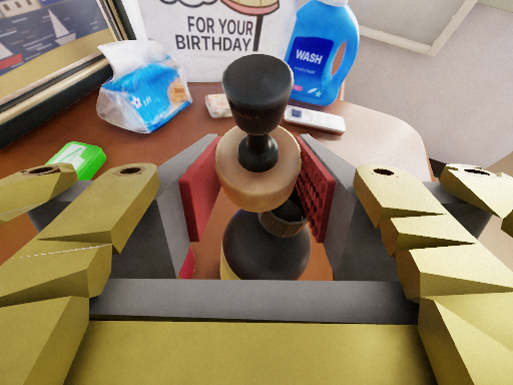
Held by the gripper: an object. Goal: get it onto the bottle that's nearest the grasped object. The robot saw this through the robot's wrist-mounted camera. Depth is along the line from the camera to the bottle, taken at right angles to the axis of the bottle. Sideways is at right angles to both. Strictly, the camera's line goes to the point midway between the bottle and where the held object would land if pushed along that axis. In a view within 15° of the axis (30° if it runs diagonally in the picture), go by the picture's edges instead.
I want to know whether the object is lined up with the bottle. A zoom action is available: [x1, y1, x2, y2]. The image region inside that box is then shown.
[120, 50, 380, 310]
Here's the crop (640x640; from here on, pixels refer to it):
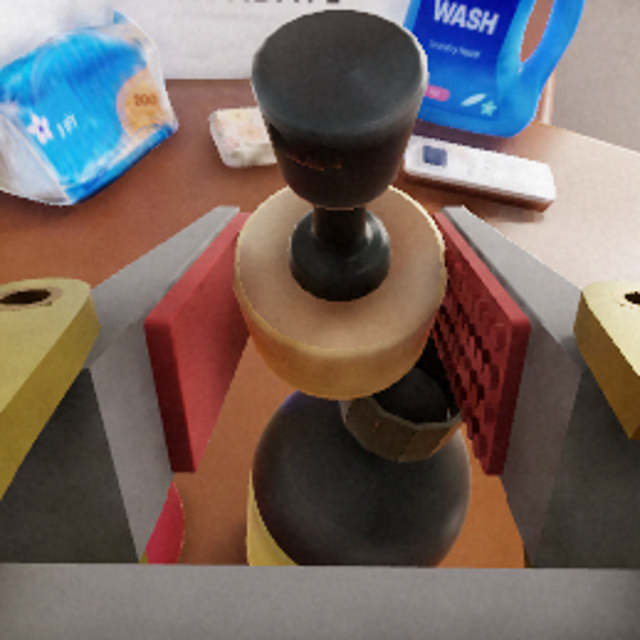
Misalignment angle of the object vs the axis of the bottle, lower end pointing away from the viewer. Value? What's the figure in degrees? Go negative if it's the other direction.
+14
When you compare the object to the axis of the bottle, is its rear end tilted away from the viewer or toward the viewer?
toward
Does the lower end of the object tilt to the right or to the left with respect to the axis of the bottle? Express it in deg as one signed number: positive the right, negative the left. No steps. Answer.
+5
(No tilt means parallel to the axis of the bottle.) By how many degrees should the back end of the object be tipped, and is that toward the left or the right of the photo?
5°, toward the right.
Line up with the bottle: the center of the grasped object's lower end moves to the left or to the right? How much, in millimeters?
20.2 mm right
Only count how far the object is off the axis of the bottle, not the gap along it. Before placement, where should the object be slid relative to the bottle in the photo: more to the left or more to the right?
It should be slid more to the right.
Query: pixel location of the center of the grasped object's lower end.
(339, 316)
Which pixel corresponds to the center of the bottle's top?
(416, 369)
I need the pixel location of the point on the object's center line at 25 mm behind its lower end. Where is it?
(339, 246)
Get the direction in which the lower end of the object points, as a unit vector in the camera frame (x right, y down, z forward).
[0.01, 0.40, 0.92]
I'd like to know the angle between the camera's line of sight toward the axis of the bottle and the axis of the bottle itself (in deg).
37
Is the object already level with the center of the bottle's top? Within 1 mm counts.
no
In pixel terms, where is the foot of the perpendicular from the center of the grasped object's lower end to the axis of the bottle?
(436, 331)
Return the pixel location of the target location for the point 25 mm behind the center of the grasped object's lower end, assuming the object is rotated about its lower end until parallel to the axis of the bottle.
(363, 225)
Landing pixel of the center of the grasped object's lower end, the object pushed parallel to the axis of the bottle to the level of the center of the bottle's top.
(329, 357)
